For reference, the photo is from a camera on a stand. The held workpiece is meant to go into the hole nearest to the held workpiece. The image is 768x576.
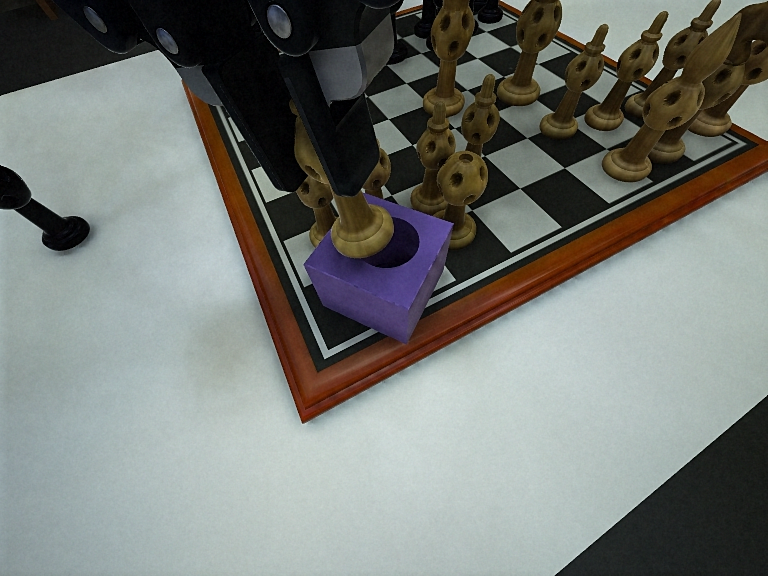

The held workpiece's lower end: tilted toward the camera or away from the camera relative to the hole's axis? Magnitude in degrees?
5° toward
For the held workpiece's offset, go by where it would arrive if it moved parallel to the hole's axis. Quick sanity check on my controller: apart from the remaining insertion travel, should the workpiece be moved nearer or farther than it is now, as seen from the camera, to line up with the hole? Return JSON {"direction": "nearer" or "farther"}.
{"direction": "farther"}
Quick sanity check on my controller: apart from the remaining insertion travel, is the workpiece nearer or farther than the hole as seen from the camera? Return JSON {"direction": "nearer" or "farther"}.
{"direction": "nearer"}
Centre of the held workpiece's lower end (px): (364, 235)
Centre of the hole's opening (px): (387, 241)
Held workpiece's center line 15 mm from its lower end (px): (353, 209)
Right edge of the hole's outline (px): (419, 237)
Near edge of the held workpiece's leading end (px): (365, 258)
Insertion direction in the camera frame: [0.05, 0.50, 0.87]
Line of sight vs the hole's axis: 39°
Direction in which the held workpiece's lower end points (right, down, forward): [0.22, 0.54, 0.81]
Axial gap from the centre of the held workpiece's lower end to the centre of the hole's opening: 0.010 m
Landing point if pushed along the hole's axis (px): (366, 248)
